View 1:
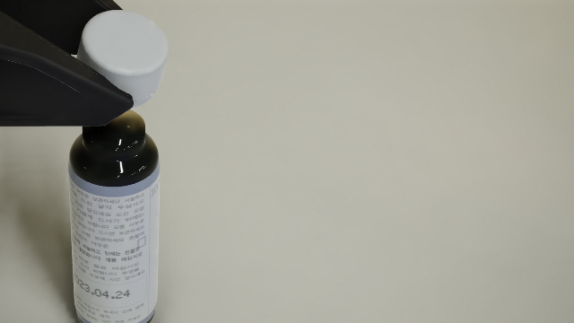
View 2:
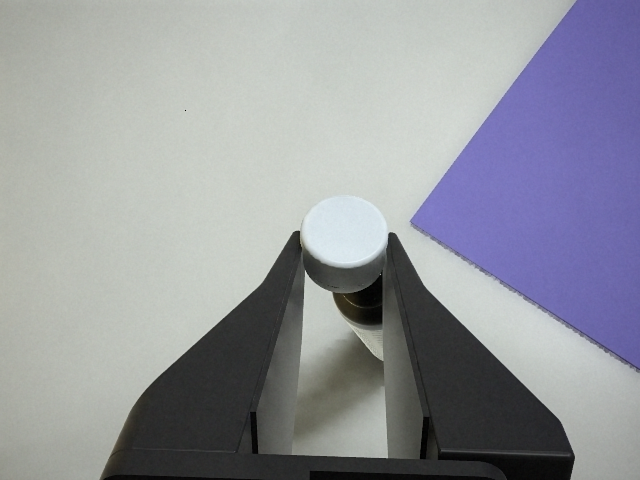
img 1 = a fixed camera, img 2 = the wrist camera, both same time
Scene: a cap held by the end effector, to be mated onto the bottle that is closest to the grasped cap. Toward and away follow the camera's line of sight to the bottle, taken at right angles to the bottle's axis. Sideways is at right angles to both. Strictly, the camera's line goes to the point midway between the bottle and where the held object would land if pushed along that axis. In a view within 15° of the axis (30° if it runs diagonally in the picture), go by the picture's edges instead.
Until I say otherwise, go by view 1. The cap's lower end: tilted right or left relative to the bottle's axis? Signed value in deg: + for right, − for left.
-9.6

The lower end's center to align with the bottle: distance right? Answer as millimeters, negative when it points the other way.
-1.2

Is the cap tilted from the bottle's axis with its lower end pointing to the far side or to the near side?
far side

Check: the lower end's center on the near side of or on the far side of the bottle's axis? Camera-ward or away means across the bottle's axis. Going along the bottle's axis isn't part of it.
far side
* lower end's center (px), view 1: [117, 76]
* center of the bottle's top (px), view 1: [113, 125]
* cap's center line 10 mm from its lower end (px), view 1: [124, 49]
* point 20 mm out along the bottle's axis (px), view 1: [112, 60]
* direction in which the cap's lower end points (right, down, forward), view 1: [-0.28, 0.59, 0.76]
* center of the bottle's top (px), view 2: [365, 275]
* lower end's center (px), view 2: [343, 257]
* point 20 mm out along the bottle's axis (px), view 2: [350, 250]
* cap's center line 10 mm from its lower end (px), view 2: [344, 236]
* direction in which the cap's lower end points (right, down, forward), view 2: [0.02, 0.54, 0.84]
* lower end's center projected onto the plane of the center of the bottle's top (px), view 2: [353, 273]
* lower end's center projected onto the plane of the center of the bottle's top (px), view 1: [118, 118]

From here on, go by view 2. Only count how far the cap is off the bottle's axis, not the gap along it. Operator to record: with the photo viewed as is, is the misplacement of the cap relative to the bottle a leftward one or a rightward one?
Leftward

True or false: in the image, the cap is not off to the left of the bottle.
False
